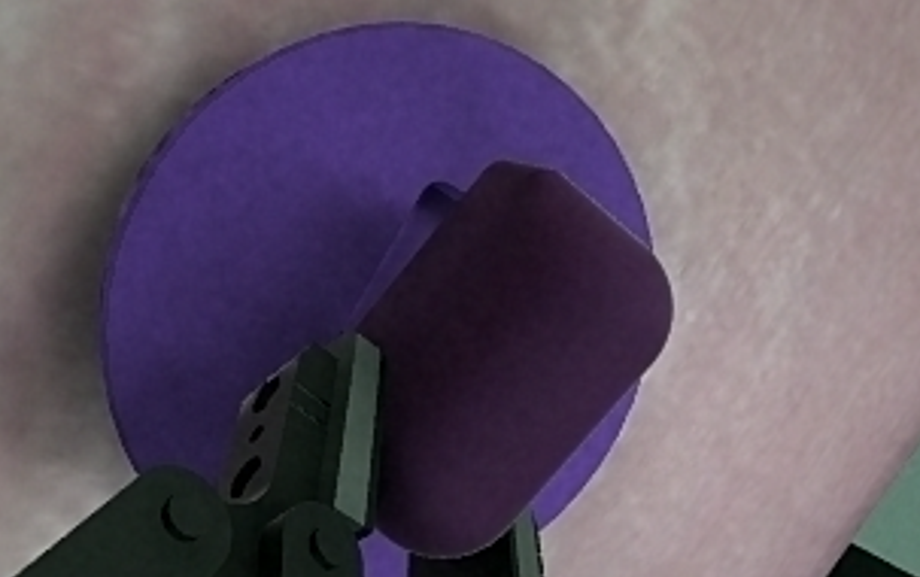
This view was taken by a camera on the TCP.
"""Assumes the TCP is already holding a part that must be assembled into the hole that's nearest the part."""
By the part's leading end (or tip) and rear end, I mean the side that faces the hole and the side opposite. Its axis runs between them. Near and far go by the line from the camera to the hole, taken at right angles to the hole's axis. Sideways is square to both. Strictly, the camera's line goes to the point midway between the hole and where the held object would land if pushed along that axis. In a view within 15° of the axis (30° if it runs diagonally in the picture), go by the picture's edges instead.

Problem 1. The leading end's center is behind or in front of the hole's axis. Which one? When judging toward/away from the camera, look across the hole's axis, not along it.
in front
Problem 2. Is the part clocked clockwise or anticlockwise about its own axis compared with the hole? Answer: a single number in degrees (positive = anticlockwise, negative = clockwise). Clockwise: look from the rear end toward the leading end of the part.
-8
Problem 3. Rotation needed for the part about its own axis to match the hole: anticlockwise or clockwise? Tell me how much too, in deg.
anticlockwise, 8 degrees
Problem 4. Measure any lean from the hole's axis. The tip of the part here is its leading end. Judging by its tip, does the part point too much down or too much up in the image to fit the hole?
up
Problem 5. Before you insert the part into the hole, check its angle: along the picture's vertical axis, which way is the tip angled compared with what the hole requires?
Up
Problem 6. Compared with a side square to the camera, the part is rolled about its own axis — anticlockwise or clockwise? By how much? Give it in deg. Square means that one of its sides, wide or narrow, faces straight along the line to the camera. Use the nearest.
anticlockwise, 1 degree
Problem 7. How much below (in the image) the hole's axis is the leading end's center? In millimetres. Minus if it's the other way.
-3.7
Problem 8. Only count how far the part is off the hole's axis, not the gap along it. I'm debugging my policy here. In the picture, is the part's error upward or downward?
Upward
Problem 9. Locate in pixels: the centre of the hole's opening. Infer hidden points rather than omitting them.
(409, 335)
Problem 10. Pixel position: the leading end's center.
(438, 331)
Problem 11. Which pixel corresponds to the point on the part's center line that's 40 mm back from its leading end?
(539, 415)
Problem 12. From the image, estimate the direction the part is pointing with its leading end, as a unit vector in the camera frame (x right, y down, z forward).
[-0.25, -0.30, 0.92]
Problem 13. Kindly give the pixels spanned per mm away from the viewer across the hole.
4.1
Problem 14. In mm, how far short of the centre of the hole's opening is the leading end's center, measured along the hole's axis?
25.3 mm
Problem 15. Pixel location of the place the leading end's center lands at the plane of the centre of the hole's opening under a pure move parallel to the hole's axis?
(391, 306)
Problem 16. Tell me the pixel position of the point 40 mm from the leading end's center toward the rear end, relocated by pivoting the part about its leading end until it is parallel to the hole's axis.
(555, 394)
